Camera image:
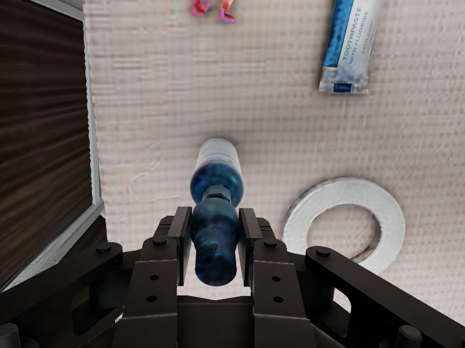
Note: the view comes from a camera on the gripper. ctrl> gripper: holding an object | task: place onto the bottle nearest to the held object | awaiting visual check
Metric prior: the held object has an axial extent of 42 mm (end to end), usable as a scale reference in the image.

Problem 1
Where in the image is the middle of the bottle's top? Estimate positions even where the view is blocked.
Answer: [216, 207]
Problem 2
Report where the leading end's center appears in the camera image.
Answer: [215, 216]
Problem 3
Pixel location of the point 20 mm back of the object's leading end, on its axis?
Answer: [214, 239]
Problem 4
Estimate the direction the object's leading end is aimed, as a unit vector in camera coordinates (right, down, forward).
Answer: [-0.03, -0.41, 0.91]
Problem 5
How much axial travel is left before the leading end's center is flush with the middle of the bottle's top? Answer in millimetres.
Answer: 23 mm
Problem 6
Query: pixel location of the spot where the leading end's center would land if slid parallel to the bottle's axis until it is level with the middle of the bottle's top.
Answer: [216, 200]
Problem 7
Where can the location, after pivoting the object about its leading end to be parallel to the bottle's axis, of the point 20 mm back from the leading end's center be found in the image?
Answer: [214, 234]
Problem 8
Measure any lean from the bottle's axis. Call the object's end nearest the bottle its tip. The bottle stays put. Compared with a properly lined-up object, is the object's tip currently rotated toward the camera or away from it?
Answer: The tip is rotated 8° toward the camera.
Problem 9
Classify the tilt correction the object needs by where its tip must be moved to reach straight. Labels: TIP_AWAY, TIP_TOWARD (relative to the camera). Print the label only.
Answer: TIP_AWAY
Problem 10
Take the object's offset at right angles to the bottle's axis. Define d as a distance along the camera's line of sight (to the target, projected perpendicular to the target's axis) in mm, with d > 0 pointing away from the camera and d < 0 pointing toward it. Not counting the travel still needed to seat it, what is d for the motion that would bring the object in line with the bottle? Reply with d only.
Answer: 5
